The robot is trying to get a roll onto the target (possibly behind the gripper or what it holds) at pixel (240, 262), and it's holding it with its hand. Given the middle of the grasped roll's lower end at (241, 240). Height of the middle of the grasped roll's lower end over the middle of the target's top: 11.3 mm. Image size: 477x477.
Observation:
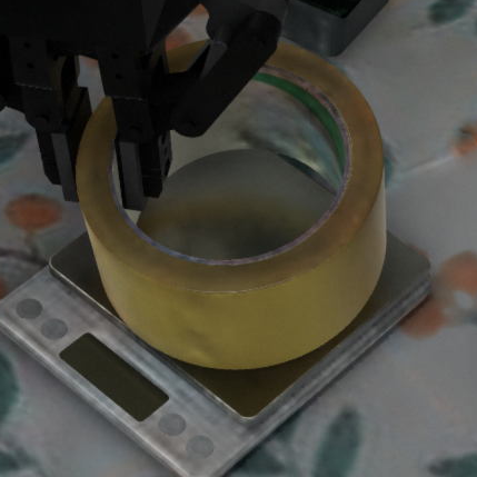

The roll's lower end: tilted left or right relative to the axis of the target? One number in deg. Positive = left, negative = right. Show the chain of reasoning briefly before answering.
Lower end at (241, 240)
50 mm back along its center line: (229, 162)
If it were straight, that would be at (245, 141)
The difference has a component of 15.0 px left
At about 3.01 px/mm, that's 15.0 / 3.01 = 5.0 mm
Its rear end leans asin(5.0 / 50) = 6° that way, so its lower end points right
Final answer: -6
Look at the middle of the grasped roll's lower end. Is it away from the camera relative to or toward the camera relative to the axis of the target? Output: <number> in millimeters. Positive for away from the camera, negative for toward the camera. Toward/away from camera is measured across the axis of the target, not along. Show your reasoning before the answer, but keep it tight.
Lower end at (241, 240), target at (240, 262)
Gap along the axis ≈ 11.3 mm
Pushed straight on, it lands at (240, 261)
Its miss has a component of 1.1 px away from the camera
Scale that way ≈ 2.14 px/mm
Offset = 1.1 / 2.14 = 0.5 mm
Final answer: 0.5
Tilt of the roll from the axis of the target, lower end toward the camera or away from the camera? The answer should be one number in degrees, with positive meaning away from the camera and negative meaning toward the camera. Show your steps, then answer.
Lower end at (241, 240)
50 mm back along its center line: (229, 162)
If it were straight, that would be at (245, 141)
The difference has a component of 19.6 px toward the camera
At about 2.17 px/mm, that's 19.6 / 2.17 = 9.0 mm
Its rear end leans asin(9.0 / 50) = 10° that way, so its lower end points away from the camera
Final answer: 10
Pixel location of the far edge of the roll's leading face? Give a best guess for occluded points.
(243, 121)
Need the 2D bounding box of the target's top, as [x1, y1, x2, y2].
[40, 121, 437, 425]
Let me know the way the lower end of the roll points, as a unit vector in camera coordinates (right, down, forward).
[0.06, 0.58, 0.81]
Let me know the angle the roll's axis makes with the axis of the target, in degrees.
12°
